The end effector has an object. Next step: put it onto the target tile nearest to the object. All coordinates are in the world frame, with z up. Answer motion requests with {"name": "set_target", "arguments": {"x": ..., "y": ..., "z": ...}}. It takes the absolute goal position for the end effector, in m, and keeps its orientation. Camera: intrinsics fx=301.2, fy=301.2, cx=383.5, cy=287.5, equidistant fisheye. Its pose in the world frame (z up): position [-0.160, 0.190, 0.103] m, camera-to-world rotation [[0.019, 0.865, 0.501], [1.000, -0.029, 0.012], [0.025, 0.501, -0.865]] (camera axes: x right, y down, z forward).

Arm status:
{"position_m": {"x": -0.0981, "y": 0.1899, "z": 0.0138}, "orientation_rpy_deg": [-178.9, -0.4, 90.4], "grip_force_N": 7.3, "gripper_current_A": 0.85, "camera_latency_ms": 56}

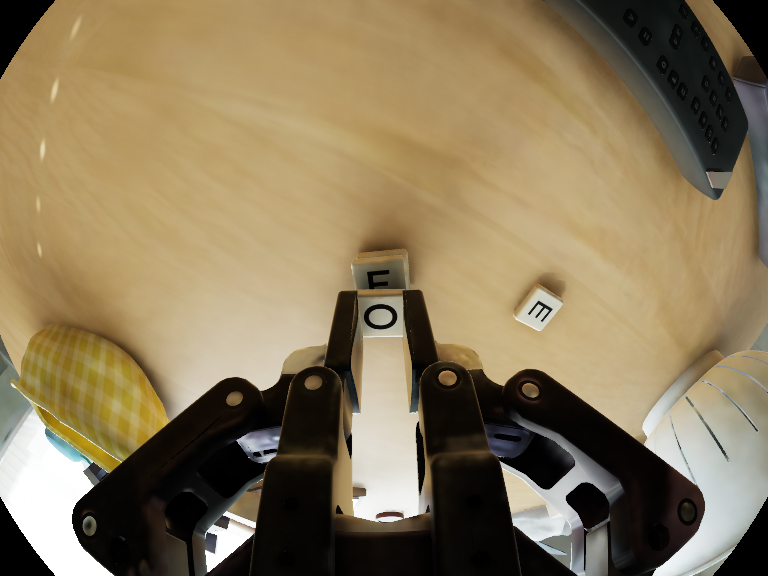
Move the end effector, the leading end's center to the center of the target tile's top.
{"name": "set_target", "arguments": {"x": -0.1066, "y": 0.1899, "z": 0.0095}}
